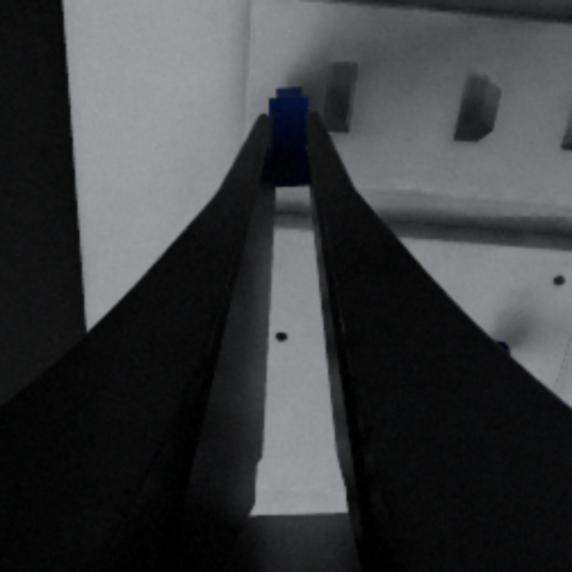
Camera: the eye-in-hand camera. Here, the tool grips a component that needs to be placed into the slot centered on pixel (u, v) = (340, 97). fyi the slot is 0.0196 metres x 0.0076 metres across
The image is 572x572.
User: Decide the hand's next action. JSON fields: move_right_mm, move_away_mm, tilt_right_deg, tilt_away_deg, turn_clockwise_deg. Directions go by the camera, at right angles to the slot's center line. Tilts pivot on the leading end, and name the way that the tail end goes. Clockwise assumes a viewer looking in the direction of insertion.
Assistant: {"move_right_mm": 13.3, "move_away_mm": -4.2, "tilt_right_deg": -1, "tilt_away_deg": -7, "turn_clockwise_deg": 8}
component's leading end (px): [291, 119]
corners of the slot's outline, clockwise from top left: [330, 60], [359, 62], [349, 133], [322, 131]
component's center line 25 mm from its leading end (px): [291, 166]
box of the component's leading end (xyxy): [276, 86, 304, 149]
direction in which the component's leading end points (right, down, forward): [-0.01, -0.48, 0.87]
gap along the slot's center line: 0.25 cm
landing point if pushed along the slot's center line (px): [291, 116]
